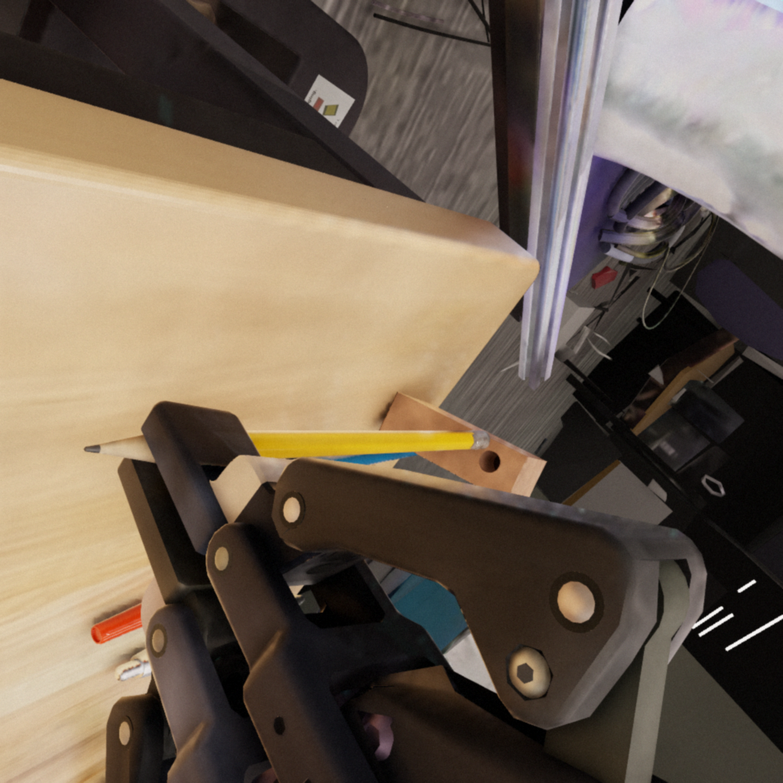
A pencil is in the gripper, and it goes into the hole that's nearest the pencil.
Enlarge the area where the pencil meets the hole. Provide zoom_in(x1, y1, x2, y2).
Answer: zoom_in(400, 380, 510, 490)
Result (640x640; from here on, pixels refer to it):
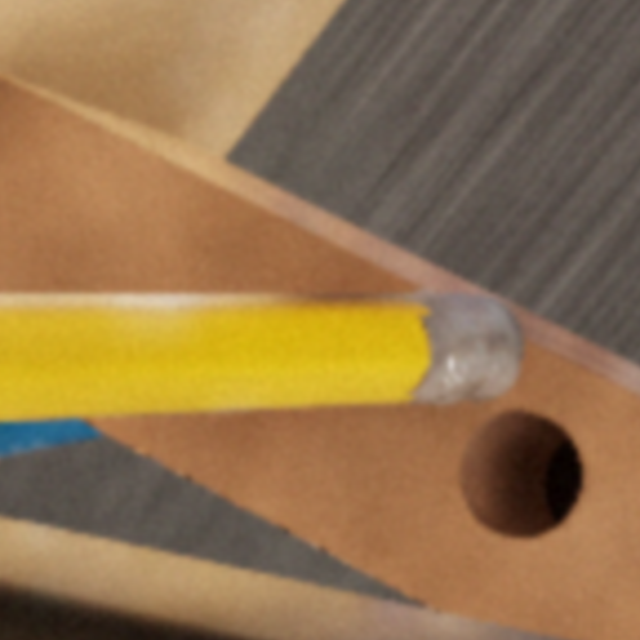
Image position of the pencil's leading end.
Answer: [475, 347]
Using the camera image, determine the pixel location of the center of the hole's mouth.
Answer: [521, 473]
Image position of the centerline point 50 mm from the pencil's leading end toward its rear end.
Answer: [117, 356]
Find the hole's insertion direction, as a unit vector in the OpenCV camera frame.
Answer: [0.38, 0.13, 0.92]
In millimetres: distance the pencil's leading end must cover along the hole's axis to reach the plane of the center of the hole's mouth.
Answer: Can't tell exactly when looking along the axis: roughly 0 to 19 mm. A side view would help.
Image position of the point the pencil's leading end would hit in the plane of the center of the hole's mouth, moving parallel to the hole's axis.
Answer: [515, 358]
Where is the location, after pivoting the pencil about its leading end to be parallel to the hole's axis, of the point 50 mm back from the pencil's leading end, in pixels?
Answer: [262, 290]
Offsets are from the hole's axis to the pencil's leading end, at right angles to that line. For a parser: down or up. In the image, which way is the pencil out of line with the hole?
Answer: up
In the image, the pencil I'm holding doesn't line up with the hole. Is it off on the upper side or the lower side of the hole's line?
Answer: upper
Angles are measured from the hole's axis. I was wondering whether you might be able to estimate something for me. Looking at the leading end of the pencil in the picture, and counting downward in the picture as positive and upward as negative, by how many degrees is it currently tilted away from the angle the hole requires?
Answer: -4.1°
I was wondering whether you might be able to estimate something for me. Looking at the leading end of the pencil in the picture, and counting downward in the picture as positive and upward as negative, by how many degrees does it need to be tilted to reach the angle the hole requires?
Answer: +4.1°
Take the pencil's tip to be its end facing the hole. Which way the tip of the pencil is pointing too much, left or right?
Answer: It points too much to the right.
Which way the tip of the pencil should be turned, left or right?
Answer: It should be turned to the left.
